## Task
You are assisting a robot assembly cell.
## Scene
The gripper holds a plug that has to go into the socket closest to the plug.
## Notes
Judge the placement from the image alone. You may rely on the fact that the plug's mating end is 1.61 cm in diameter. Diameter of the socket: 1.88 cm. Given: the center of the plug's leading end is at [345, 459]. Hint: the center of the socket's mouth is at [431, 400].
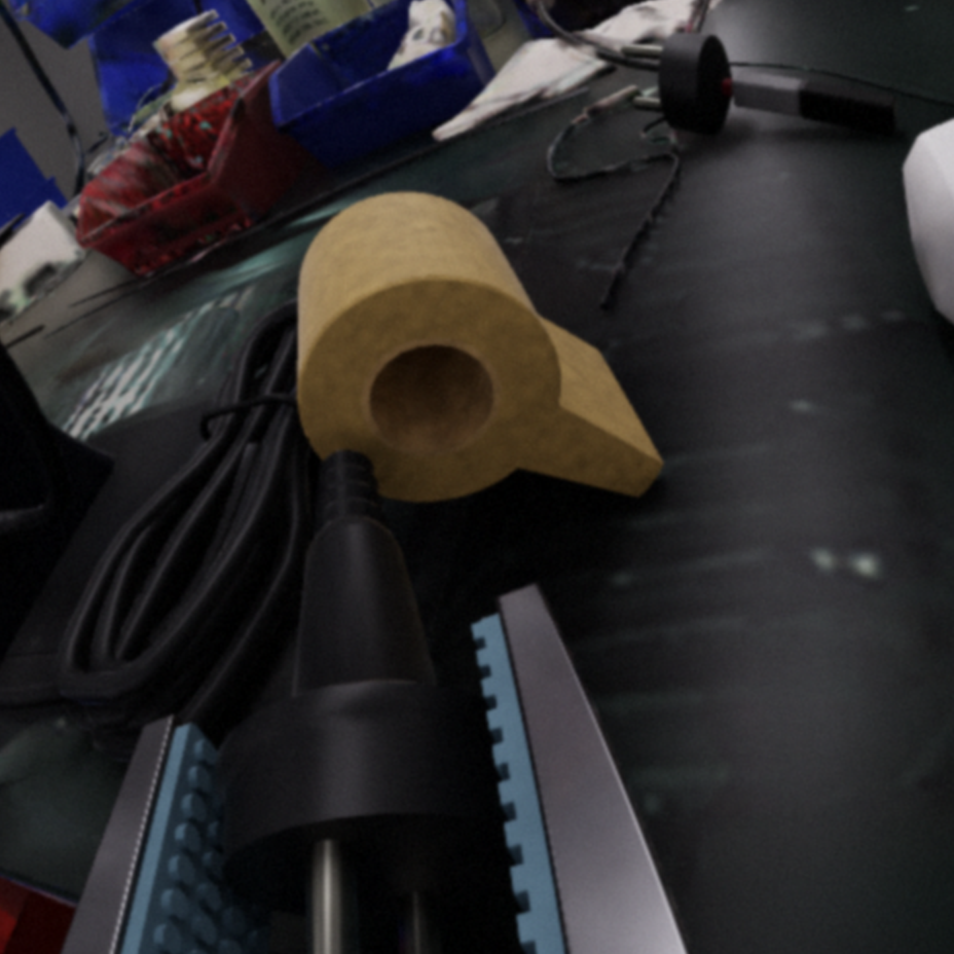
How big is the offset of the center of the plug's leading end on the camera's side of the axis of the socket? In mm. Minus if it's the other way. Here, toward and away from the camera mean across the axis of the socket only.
-7
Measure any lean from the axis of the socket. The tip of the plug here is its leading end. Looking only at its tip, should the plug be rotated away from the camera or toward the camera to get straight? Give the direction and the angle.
Away from the camera, 4°
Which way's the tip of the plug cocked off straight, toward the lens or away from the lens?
Toward
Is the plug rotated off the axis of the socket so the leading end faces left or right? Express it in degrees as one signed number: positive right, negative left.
0
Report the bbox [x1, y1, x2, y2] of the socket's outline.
[368, 344, 493, 451]
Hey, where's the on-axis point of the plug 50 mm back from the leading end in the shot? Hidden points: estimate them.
[368, 750]
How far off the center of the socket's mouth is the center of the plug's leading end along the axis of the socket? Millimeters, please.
3 mm
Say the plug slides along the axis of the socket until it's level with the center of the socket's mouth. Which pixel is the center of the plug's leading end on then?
[344, 448]
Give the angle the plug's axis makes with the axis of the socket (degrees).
4°
